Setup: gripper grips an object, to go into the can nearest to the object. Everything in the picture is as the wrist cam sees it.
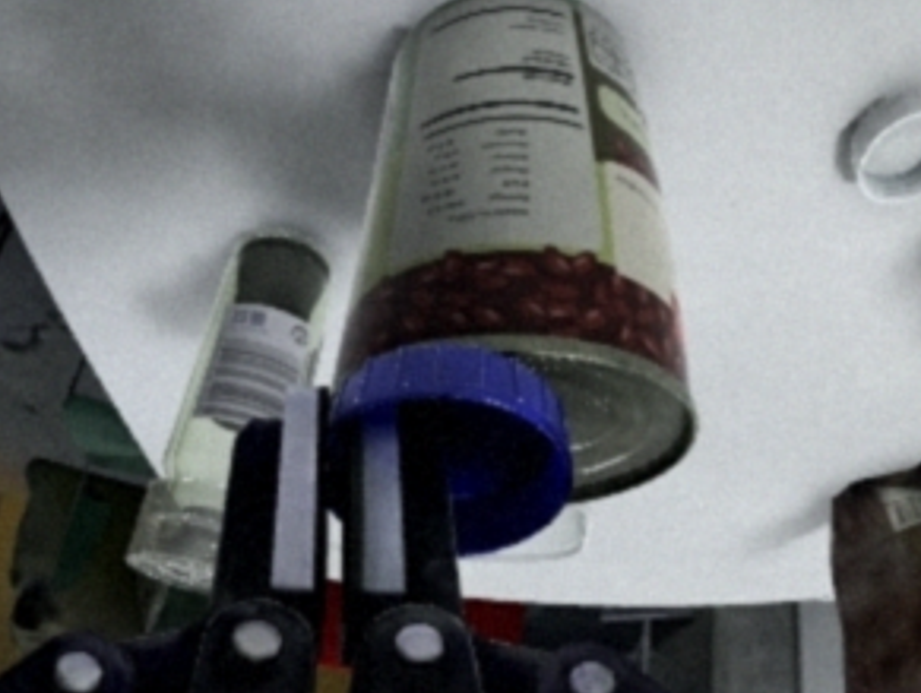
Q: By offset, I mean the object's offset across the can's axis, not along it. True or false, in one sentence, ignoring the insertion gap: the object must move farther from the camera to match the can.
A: True, it must move farther from the camera.

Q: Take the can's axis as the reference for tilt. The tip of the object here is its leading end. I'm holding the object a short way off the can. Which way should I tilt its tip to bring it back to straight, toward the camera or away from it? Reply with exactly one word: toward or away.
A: toward

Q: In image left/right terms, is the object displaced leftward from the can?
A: Yes
